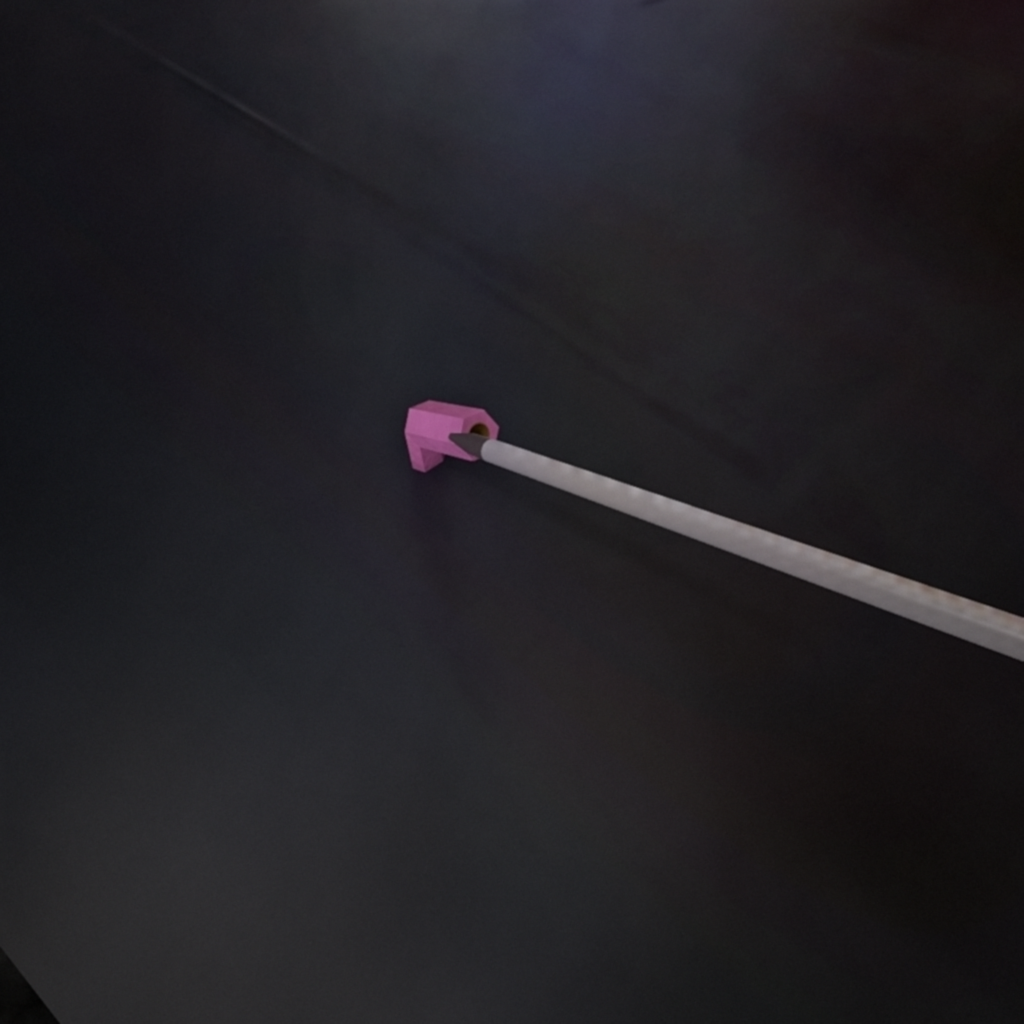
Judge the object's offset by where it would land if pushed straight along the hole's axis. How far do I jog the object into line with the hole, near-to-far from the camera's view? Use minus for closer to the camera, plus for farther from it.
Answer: +9 mm
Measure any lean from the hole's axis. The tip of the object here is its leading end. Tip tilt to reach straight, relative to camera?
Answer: 5° away from the camera.
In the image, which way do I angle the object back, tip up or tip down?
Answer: Tip down
